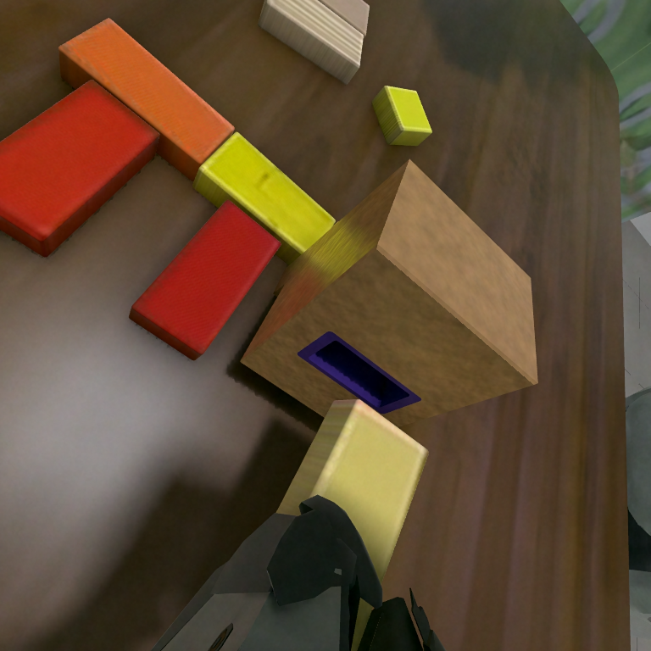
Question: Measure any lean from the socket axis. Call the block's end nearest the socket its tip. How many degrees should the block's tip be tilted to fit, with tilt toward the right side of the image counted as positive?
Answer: -9°

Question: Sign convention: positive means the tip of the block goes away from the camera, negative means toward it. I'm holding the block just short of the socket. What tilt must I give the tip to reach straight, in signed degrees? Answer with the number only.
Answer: 13

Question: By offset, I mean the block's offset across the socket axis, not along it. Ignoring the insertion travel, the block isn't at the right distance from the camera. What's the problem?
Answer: It's too far from the camera.

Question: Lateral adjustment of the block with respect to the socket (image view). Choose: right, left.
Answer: Left

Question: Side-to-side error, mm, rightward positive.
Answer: 10 mm
